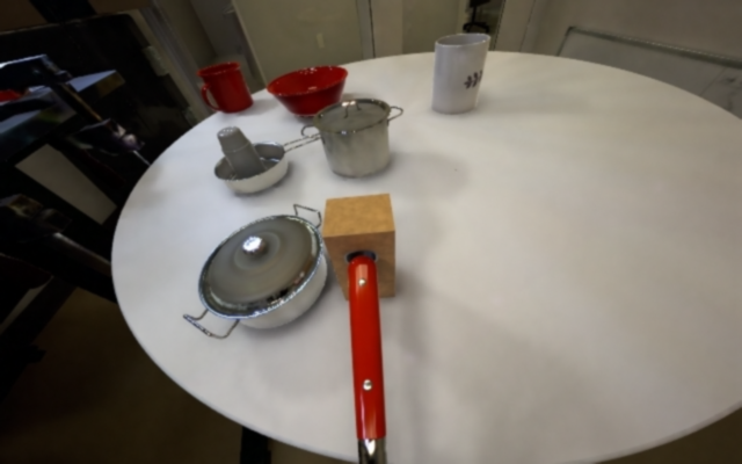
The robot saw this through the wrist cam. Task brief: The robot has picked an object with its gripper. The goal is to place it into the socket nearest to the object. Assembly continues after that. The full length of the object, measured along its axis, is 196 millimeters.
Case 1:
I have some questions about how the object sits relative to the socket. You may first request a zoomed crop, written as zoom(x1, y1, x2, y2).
zoom(270, 210, 430, 370)
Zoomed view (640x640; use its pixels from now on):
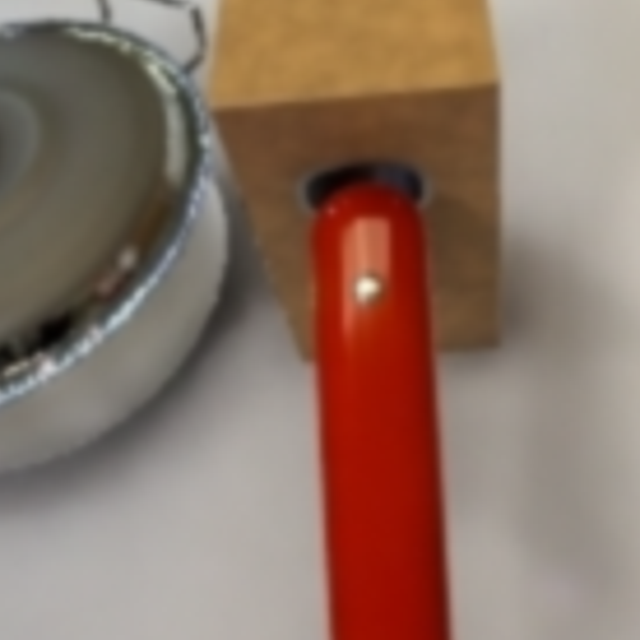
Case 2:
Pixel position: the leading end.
(366, 185)
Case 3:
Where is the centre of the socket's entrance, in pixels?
(364, 192)
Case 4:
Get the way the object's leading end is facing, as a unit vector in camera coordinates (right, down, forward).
[-0.07, -0.88, 0.46]
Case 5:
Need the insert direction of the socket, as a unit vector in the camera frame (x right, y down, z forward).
[-0.05, -0.74, 0.67]
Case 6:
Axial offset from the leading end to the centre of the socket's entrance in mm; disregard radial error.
1.4 mm
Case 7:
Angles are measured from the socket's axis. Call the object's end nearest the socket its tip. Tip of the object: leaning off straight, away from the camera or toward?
Toward
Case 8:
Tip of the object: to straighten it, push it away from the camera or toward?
Away
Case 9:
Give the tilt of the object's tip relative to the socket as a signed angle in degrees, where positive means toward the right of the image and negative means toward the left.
-2°
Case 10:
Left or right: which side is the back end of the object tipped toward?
Right
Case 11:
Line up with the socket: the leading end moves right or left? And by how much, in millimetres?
left, 0.3 mm
